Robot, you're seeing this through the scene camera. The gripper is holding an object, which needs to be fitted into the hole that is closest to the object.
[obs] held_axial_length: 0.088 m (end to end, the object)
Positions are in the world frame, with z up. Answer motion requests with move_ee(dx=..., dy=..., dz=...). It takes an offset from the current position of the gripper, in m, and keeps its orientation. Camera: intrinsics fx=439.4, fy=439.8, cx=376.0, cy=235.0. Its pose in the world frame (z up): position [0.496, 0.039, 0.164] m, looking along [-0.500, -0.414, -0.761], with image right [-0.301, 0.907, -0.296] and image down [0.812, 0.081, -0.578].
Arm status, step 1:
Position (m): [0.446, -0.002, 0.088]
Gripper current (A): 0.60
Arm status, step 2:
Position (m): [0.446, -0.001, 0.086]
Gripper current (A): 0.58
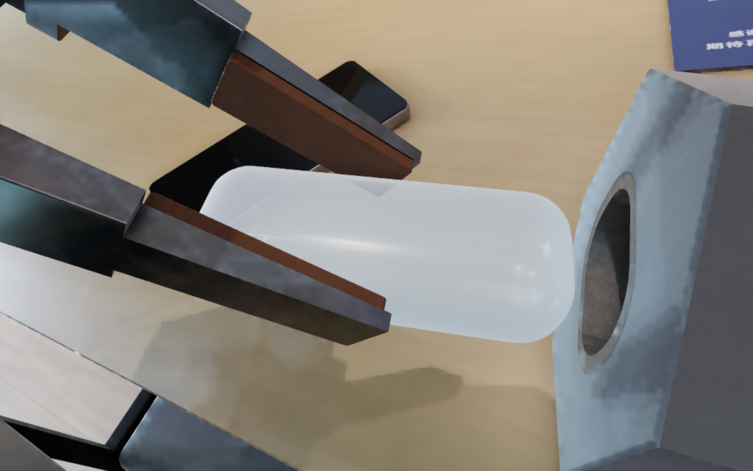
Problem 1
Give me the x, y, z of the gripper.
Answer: [0.446, -0.001, 0.086]
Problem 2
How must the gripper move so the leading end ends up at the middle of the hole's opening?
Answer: move_ee(dx=0.000, dy=0.007, dz=0.002)
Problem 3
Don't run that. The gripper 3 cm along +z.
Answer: move_ee(dx=0.000, dy=0.000, dz=0.030)
